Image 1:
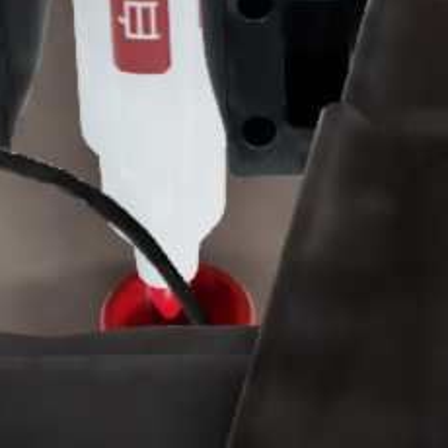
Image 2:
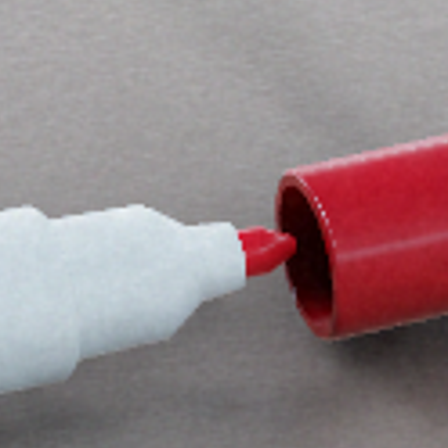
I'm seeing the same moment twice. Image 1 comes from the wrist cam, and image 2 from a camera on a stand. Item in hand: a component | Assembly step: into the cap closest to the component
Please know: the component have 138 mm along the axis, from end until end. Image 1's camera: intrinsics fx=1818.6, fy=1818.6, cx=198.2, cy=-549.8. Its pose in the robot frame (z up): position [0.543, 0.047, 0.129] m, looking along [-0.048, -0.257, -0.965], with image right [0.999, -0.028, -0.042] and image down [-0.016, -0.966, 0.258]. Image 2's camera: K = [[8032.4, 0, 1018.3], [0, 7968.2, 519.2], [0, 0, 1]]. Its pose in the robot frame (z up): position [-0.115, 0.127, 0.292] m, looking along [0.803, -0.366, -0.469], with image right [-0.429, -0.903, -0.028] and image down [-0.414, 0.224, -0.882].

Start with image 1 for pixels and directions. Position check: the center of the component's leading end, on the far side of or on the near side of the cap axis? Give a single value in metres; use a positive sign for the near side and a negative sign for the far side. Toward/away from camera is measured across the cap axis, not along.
0.0018

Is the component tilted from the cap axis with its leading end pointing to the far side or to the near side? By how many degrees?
2° to the far side

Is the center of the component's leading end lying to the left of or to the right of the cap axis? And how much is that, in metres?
0.0008 m left

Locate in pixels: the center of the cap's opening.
[177, 311]

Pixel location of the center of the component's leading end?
[170, 312]

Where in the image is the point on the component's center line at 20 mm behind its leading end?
[162, 156]

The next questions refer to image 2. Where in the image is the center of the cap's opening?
[306, 256]

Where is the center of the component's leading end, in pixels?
[293, 244]

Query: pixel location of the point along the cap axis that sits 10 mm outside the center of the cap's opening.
[205, 278]

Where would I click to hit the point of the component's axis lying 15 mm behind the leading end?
[142, 274]

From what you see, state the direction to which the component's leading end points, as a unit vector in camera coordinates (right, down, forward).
[0.90, -0.20, 0.38]

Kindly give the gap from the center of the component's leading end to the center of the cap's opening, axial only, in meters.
0.0014

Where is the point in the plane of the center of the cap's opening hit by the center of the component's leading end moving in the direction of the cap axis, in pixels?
[307, 241]

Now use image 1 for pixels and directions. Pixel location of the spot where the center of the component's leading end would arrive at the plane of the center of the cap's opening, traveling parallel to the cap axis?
[170, 323]

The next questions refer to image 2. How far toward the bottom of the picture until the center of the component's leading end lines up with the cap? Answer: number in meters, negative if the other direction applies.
0.0014
